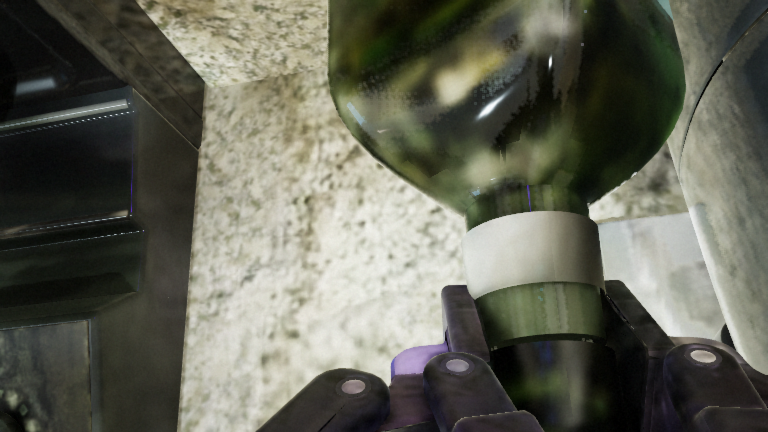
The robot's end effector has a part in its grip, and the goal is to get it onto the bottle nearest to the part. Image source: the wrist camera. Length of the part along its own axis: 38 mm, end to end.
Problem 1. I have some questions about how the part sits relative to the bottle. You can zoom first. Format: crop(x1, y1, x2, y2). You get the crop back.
crop(440, 212, 660, 432)
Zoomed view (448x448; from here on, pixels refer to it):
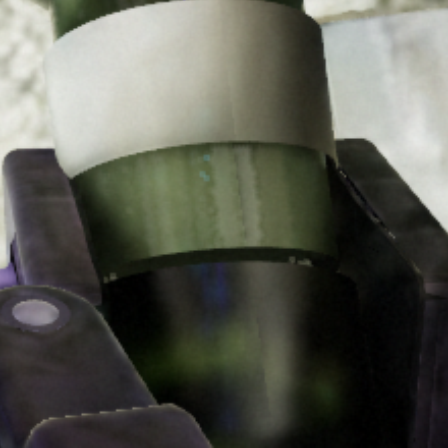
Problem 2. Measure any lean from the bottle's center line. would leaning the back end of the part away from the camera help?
yes
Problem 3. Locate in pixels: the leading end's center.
x=210, y=303
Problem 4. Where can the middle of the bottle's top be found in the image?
x=209, y=278
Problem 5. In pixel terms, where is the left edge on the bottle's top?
x=82, y=289
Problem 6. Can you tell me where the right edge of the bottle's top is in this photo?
x=341, y=266
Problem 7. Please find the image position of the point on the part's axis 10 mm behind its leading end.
x=222, y=397
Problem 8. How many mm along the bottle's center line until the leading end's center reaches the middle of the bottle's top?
3 mm
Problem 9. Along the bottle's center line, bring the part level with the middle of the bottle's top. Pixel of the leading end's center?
x=207, y=279
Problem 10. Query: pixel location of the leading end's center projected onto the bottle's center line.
x=212, y=302
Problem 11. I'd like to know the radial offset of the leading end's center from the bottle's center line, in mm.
0 mm
